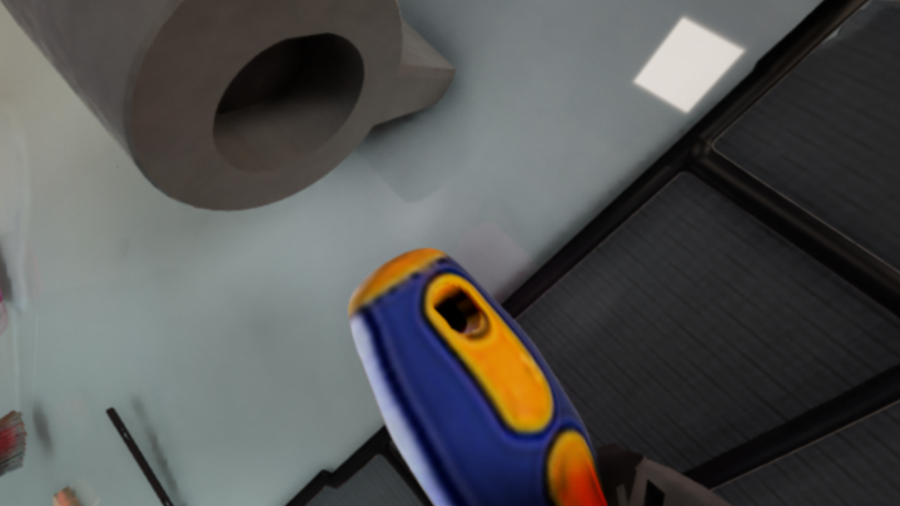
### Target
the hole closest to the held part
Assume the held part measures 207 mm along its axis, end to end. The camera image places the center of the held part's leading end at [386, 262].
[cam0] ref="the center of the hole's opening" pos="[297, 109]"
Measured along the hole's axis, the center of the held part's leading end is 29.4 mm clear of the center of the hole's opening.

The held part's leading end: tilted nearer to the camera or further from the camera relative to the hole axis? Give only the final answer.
Nearer
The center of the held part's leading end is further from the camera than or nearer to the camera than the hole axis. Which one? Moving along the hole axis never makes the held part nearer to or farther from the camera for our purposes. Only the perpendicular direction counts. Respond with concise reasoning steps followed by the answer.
Leading end at [386, 262], hole at [297, 109]
Gap along the axis ≈ 29.4 mm
Pushed straight in, it lands at [295, 164]
Its miss has a component of 39.2 px further from the camera
Scale that way ≈ 3.09 px/mm
Offset = 39.2 / 3.09 = 12.7 mm
So: Further
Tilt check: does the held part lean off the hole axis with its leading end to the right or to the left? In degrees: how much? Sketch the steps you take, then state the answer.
Leading end at [386, 262]
50 mm back along its center line: [522, 483]
If it were straight, that would be at [564, 456]
The difference has a component of 50.9 px to the left
At about 5.36 px/mm, that's 50.9 / 5.36 = 9.5 mm
Its rear end leans asin(9.5 / 50) = 11° that way, so its leading end points to the right
So: Right, 11°
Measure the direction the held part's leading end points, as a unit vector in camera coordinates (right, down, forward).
[-0.53, -0.84, 0.09]
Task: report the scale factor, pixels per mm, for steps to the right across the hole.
5.5
